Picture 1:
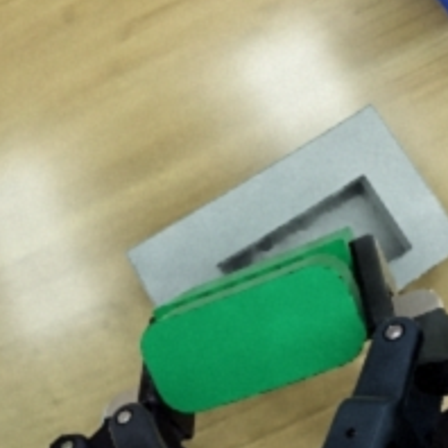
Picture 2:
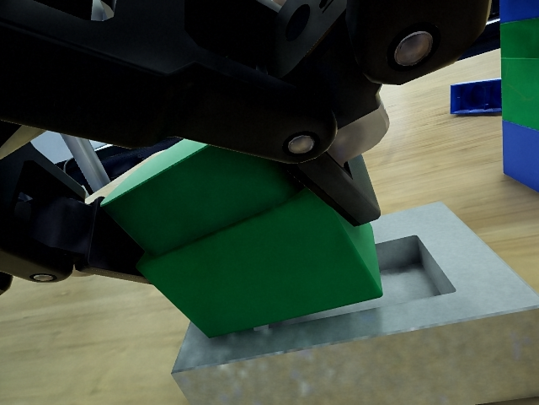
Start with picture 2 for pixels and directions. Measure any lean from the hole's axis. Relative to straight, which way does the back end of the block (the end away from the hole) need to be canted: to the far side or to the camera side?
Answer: Far side
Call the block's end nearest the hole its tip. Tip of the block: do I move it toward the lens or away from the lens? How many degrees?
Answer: Toward the lens, 3.5°
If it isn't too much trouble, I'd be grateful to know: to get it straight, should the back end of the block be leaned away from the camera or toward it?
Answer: Away
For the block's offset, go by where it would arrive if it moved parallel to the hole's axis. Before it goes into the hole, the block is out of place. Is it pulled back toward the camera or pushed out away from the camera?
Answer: Pulled back
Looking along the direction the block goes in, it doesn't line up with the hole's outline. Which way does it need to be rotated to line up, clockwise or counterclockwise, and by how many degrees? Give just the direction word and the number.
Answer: counterclockwise 9.8
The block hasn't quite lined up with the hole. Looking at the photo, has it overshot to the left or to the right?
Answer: It has overshot to the left.
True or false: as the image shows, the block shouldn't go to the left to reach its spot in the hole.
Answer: True
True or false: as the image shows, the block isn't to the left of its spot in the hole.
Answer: False
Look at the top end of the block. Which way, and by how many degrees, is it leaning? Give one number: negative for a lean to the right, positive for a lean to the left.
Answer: +14.1°
